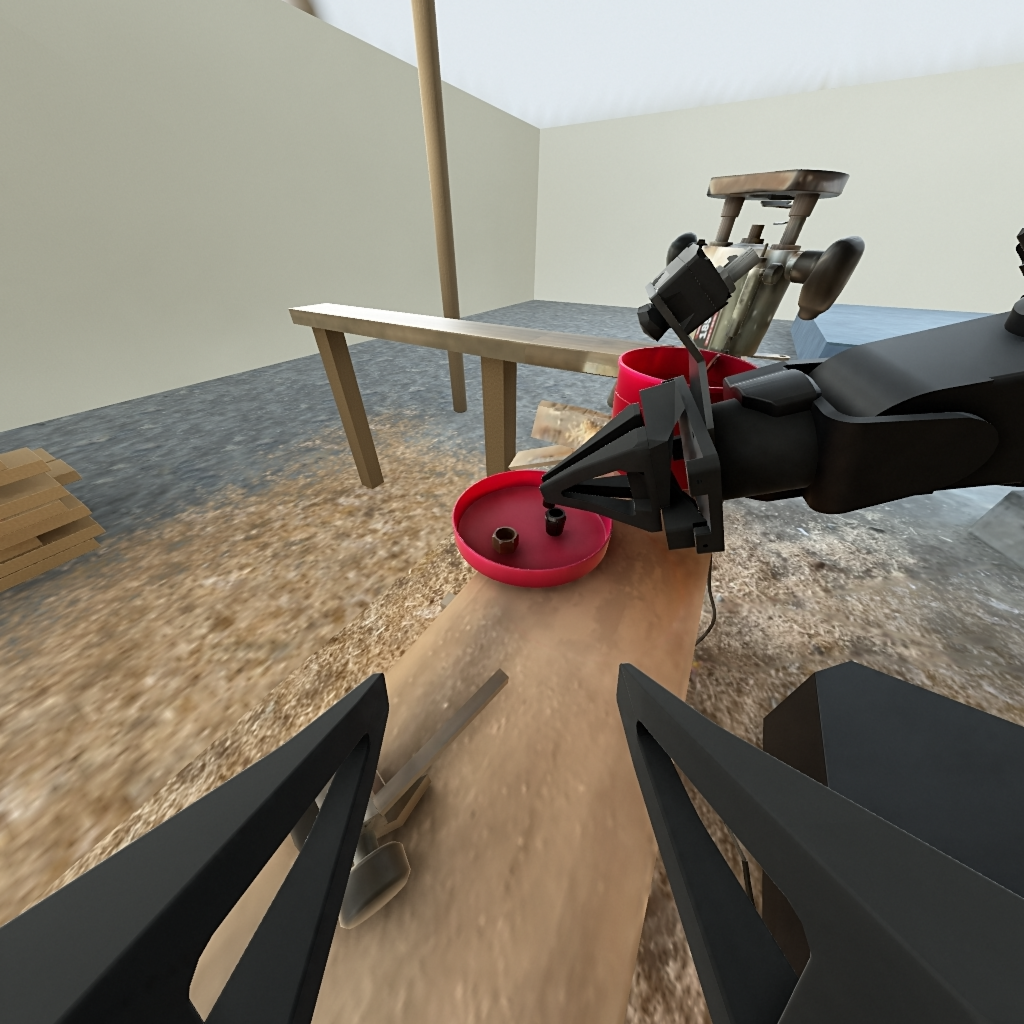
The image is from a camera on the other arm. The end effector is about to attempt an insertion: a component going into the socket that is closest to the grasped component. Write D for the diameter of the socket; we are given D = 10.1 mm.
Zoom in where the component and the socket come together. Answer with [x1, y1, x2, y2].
[490, 460, 590, 560]
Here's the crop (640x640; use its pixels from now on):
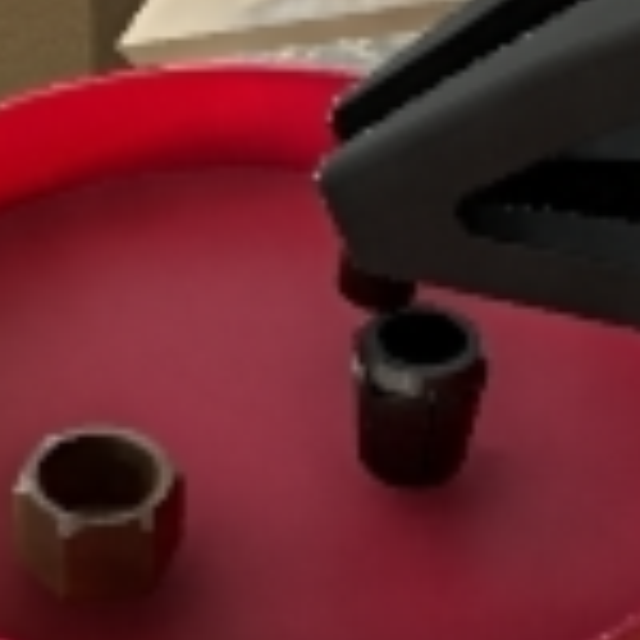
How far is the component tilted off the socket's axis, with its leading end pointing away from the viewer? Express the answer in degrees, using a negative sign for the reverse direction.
5
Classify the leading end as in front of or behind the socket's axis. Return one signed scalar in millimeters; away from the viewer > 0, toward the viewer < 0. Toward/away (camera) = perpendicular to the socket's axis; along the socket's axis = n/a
6
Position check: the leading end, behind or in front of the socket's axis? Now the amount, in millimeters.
behind, 6 mm
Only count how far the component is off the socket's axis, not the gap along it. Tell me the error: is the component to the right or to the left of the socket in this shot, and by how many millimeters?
To the left, 6 millimeters
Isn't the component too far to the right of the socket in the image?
No
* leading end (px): (375, 286)
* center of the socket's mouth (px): (422, 338)
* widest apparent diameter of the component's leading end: 83 px
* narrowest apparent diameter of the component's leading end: 55 px
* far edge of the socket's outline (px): (424, 310)
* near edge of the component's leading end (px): (371, 314)
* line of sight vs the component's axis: 48 degrees
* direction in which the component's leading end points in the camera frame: [-0.13, 0.70, 0.70]
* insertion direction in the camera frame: [0.00, 0.78, 0.62]
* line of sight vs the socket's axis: 52 degrees
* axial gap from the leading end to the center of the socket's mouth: 2 mm
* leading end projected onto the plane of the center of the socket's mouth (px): (373, 302)
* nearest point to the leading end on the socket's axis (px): (424, 321)
